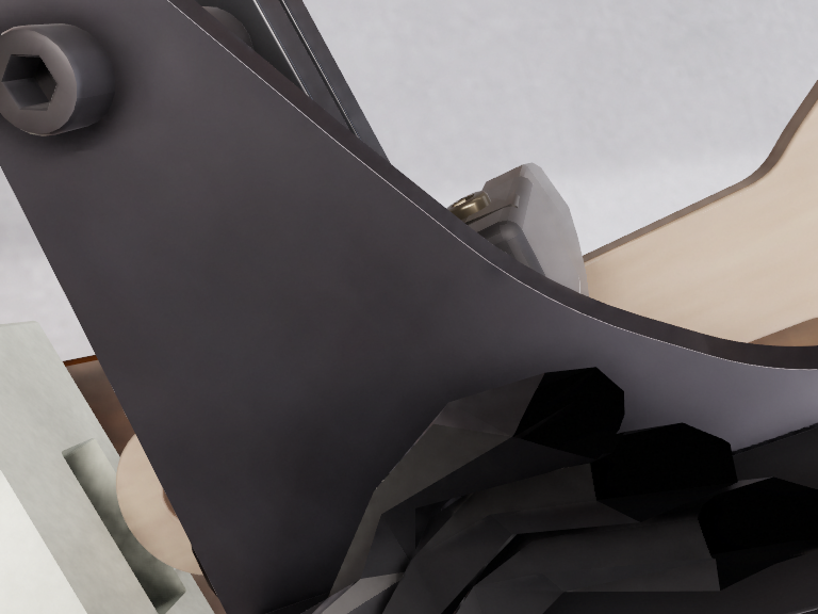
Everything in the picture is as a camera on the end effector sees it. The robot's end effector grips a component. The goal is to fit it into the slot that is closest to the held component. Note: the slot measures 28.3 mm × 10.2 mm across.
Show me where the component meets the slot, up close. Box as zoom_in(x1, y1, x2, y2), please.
zoom_in(10, 304, 320, 614)
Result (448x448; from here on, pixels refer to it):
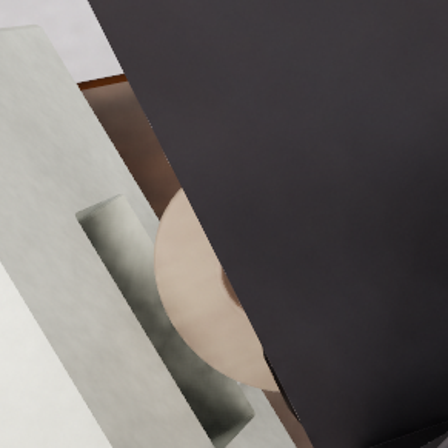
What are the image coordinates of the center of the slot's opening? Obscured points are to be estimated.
(168, 318)
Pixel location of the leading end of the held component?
(185, 304)
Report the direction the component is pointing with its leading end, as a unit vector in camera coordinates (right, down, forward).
[-0.88, 0.40, 0.27]
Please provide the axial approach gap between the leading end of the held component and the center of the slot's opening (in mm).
1.4
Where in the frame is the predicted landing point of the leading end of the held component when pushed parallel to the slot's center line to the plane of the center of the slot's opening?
(174, 311)
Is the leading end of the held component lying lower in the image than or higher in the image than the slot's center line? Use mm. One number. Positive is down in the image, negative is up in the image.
-0.3
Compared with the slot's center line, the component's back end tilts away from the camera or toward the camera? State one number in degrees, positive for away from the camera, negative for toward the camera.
-9
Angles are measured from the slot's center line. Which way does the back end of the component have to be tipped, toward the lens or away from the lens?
Away from the lens
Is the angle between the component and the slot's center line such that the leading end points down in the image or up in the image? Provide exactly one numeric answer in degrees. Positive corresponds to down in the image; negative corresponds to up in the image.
-7
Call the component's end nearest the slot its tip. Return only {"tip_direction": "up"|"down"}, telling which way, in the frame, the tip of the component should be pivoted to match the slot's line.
{"tip_direction": "down"}
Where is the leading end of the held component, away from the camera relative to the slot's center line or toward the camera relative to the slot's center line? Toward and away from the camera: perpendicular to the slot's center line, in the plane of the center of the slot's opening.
Away
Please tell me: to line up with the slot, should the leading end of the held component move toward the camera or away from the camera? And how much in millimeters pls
1.7 mm toward
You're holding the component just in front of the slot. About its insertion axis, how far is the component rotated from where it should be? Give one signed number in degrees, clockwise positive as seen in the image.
-5°
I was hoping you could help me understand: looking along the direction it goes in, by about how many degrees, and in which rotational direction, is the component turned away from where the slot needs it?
5° counterclockwise
